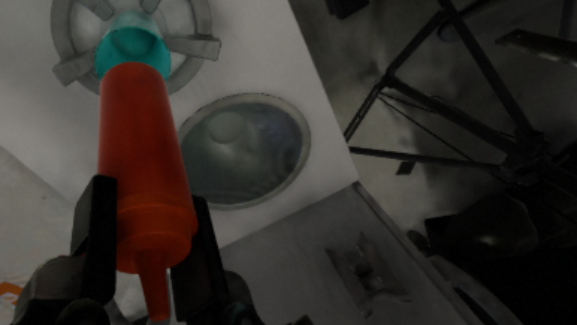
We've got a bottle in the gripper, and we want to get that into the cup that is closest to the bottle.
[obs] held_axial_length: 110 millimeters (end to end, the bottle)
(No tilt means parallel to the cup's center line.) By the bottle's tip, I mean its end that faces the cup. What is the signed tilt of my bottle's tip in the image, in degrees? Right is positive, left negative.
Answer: -2°

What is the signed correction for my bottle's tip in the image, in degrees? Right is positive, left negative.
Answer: 2°

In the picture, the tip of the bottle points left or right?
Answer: left

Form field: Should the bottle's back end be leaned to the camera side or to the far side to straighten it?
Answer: The back end should be leaned 12° to the camera side.

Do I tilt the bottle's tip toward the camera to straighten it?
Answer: No.
